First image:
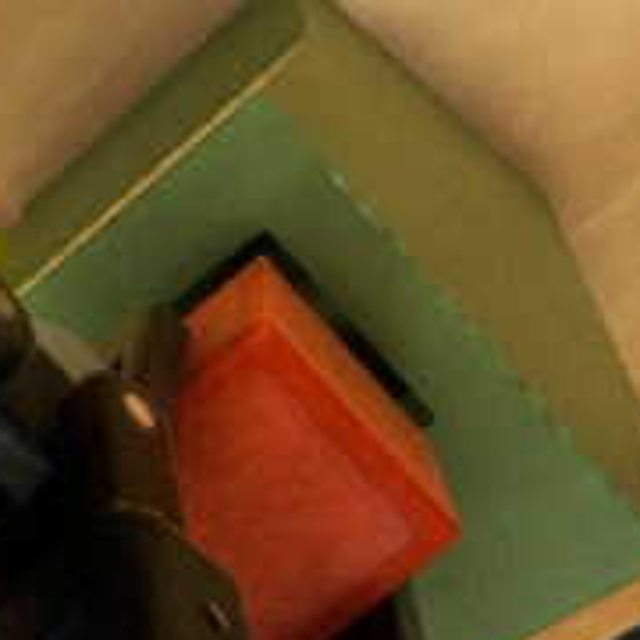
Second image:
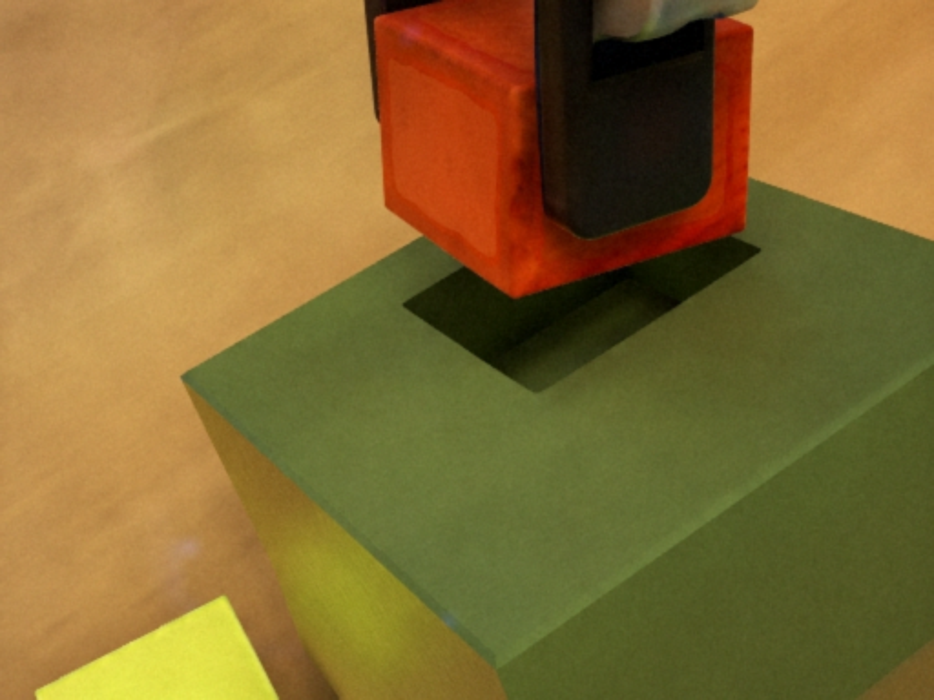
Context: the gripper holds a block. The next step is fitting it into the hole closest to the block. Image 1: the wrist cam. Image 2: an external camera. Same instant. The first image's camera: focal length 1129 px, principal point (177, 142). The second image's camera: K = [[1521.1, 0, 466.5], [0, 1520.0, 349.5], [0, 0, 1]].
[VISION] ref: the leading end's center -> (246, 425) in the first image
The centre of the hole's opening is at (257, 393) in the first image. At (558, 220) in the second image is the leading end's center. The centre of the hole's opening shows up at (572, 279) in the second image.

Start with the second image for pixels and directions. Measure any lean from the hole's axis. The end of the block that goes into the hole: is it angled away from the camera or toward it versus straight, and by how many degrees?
Toward the camera, 3°
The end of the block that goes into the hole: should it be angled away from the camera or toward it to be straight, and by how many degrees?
Away from the camera, 3°
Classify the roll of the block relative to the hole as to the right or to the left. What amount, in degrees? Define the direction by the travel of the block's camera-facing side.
Left, 1°
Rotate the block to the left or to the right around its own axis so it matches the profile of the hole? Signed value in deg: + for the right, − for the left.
1
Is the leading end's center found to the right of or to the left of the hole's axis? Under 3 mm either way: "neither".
neither
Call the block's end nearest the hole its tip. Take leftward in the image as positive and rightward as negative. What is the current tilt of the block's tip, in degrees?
15°
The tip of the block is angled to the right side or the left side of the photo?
It is angled to the left side.
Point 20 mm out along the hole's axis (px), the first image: (226, 462)
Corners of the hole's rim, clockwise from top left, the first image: (89, 368), (265, 226), (440, 421), (250, 545)
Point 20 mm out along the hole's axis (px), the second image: (534, 157)
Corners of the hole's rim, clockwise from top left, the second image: (395, 306), (601, 184), (765, 249), (537, 395)
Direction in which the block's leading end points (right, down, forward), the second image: [0.04, 0.88, 0.47]
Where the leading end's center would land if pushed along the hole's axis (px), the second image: (576, 278)
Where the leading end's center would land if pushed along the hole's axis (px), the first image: (260, 393)
